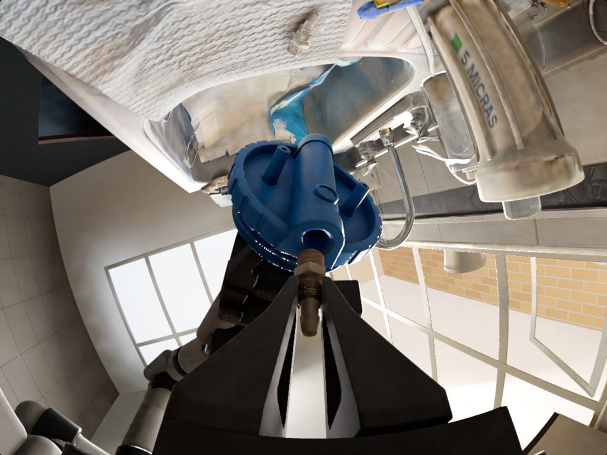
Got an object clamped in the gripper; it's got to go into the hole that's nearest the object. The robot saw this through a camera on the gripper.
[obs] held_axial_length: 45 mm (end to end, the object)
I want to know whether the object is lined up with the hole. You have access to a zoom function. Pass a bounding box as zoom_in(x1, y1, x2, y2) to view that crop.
zoom_in(220, 180, 410, 370)
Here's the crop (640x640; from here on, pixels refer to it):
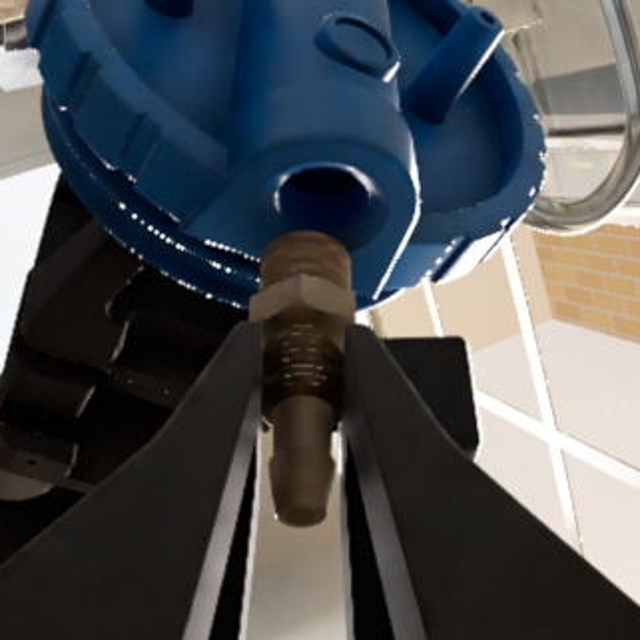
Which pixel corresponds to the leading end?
[305, 261]
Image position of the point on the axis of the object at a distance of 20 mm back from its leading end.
[303, 360]
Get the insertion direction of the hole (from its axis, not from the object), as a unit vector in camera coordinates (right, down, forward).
[0.03, -0.66, 0.75]
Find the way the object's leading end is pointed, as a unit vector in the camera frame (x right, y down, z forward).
[0.03, -0.57, 0.82]
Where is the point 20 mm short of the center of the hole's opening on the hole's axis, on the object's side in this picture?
[322, 320]
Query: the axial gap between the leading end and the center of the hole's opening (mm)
2
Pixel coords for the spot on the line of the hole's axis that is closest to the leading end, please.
[322, 219]
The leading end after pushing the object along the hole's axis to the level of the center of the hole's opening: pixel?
[305, 253]
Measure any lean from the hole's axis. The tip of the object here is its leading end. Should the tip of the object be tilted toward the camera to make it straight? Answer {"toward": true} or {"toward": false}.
{"toward": true}
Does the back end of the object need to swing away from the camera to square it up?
Yes
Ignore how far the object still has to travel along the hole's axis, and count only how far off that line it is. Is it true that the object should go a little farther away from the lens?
No
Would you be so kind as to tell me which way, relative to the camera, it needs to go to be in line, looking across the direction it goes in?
Toward the camera
